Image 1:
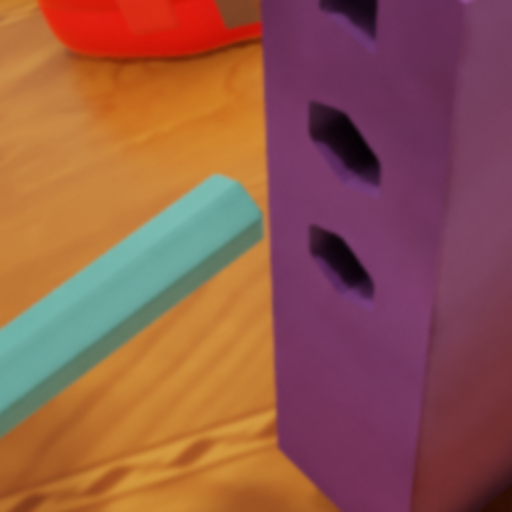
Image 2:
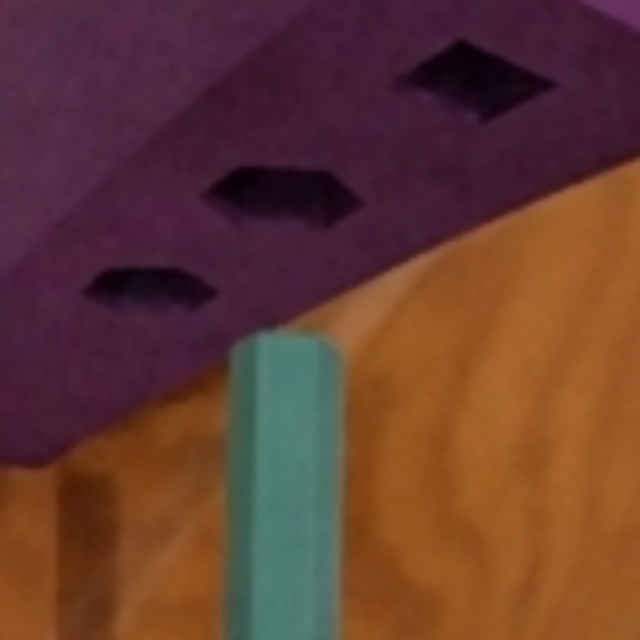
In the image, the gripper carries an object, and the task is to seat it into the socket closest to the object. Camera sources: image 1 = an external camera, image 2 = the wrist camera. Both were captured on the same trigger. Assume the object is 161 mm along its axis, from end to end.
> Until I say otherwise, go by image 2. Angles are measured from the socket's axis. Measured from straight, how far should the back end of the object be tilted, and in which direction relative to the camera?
1.9°, toward the camera

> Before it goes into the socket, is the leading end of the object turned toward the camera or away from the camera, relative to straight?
toward

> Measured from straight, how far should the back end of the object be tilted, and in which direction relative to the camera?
1.9°, toward the camera

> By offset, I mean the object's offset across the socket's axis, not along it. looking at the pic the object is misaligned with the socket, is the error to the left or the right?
to the right

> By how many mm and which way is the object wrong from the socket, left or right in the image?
0.8 mm right

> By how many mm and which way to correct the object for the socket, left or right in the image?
0.8 mm left

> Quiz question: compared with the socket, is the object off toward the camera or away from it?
Toward it
